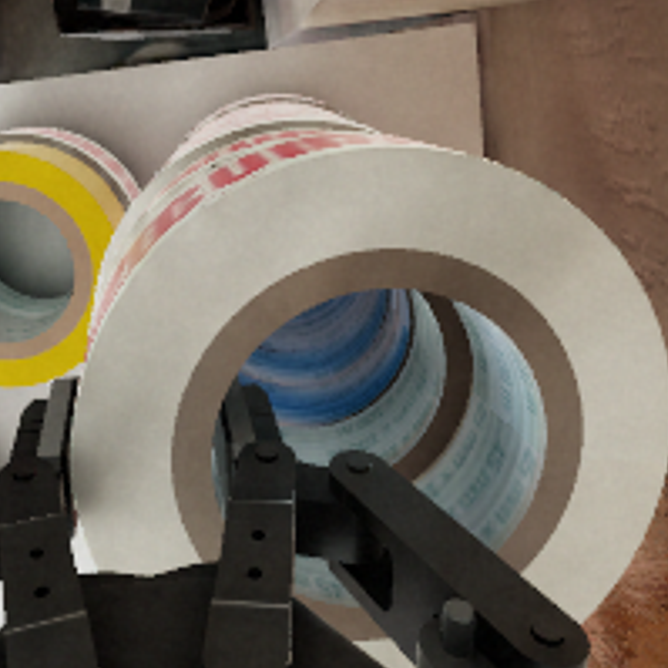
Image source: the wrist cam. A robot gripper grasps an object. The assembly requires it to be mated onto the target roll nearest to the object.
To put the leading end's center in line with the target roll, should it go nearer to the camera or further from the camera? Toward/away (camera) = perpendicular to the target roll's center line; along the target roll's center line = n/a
Further

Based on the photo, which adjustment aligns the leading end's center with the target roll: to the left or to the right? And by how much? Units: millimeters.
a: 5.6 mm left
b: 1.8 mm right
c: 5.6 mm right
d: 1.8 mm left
a

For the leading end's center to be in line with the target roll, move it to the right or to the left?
Left

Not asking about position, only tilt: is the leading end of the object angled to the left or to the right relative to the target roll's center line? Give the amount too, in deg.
Left, 7°

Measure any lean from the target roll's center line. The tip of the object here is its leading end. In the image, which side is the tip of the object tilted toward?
Left

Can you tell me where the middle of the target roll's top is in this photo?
x=313, y=369

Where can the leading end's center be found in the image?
x=337, y=385

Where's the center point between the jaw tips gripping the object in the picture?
x=147, y=415

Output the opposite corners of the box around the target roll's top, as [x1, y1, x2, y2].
[87, 140, 548, 576]

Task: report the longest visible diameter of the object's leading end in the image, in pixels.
505 px

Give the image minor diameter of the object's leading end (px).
468 px

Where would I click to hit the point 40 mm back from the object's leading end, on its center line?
x=380, y=453

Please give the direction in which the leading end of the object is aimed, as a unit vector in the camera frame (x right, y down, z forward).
[-0.08, -0.18, 0.98]

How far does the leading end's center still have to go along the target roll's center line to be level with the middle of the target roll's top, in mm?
Can't tell exactly from this far: probably 4 to 29 mm. A closer look would help.

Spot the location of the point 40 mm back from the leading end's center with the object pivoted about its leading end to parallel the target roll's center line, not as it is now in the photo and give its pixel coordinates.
x=358, y=454

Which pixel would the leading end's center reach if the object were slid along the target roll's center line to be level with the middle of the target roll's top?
x=329, y=358
